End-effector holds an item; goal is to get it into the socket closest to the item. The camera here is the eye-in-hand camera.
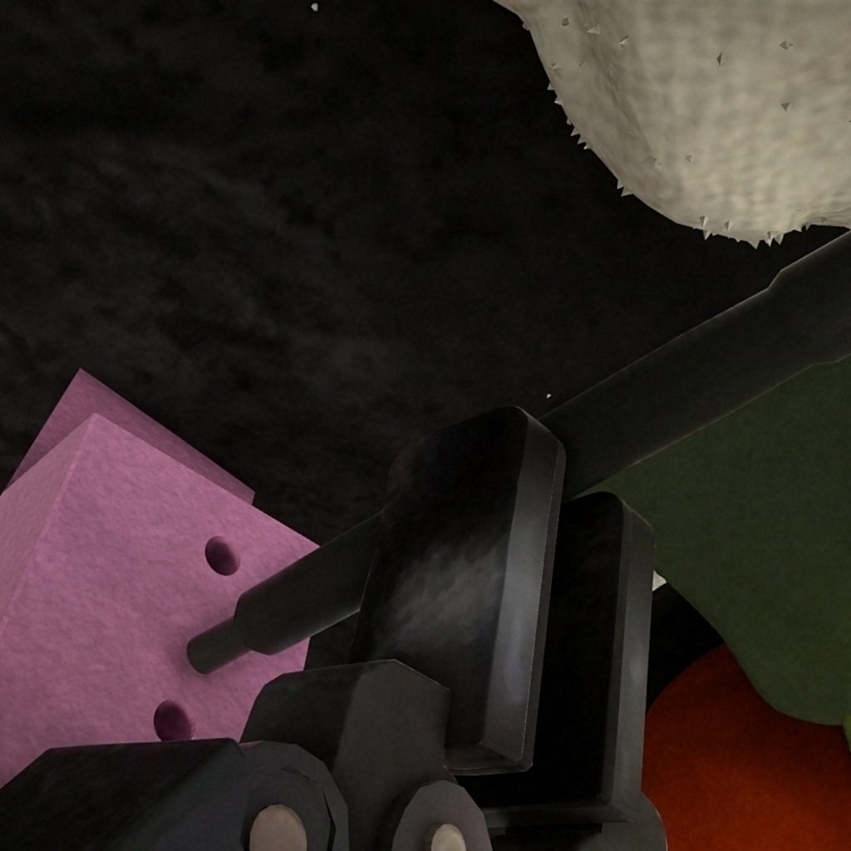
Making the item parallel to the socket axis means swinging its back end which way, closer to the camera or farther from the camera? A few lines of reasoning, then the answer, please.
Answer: If it were straight, the item would be seen about 37° from end-on
It's seen about 45° from end-on
Its back end leans 45 - 37 = 8° farther from the camera, so its leading end points closer to the camera
Answer: closer

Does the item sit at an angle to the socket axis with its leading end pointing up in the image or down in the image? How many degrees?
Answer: 2° down

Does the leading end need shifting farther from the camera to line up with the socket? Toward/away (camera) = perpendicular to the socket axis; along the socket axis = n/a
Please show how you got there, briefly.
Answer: Leading end at (202,655), socket at (175,722)
Gap along the axis ≈ 5.6 mm
Pushed straight in, it lands at (182,665)
Its miss has a component of 29.1 px farther from the camera
Scale that way ≈ 5.85 px/mm
Offset = 29.1 / 5.85 = 5.0 mm
Answer: no

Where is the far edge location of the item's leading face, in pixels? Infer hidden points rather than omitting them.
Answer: (216,649)

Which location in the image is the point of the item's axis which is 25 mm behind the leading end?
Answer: (322,588)

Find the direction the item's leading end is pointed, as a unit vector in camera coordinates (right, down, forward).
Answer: [-0.75, 0.47, 0.46]

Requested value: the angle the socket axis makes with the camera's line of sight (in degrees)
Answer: 34
